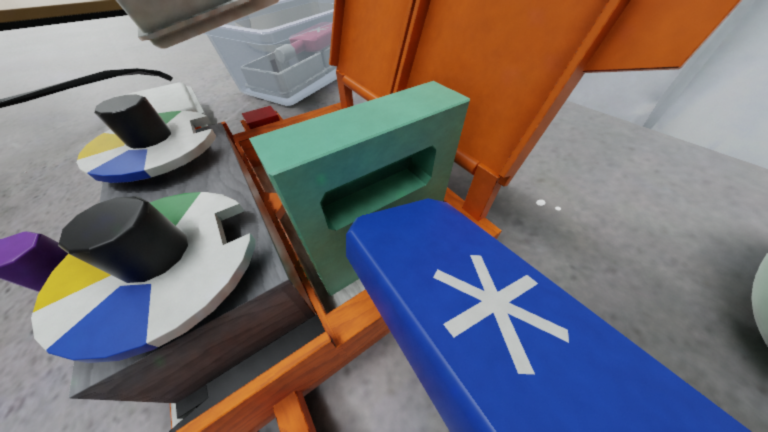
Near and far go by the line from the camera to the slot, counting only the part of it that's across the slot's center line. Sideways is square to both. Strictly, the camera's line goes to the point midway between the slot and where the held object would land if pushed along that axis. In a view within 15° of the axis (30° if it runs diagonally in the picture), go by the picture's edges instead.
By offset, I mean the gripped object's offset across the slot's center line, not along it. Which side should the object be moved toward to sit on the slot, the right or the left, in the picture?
right

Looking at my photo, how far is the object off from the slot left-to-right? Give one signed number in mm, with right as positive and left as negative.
-5 mm

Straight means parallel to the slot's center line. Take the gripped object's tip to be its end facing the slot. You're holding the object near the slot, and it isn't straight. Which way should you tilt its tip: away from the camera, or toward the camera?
toward

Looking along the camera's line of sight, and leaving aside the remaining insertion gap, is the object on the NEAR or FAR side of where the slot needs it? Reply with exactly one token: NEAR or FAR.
FAR

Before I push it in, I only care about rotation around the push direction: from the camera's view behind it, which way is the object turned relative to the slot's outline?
Clockwise

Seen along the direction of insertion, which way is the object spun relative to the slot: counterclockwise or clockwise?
It's spun clockwise.
